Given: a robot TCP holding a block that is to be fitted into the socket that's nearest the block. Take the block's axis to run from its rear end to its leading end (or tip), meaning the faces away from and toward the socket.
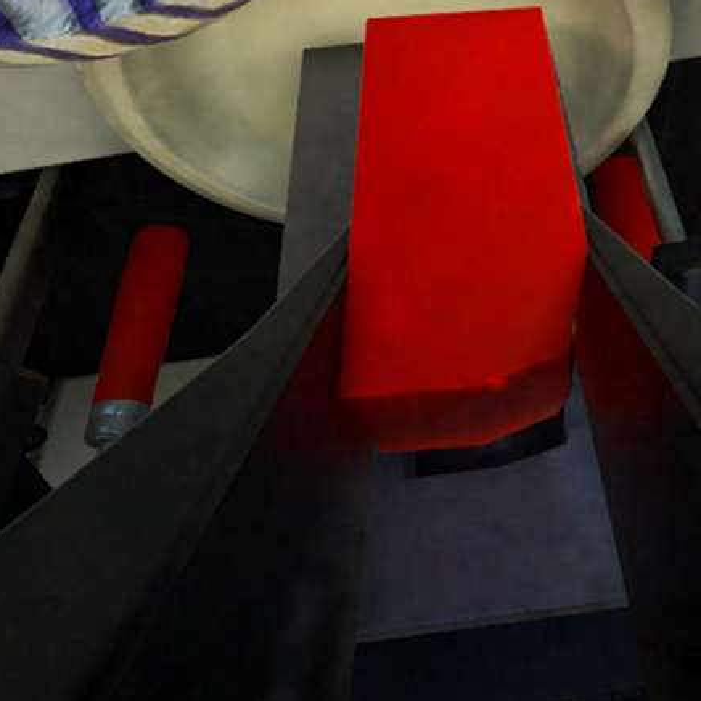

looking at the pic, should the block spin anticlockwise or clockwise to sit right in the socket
anticlockwise

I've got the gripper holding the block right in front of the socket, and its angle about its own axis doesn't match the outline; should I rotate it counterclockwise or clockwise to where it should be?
Rotate it 2° counterclockwise.

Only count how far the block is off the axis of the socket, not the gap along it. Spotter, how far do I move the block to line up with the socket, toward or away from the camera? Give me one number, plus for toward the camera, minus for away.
-2 mm

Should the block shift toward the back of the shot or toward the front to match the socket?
Toward the back
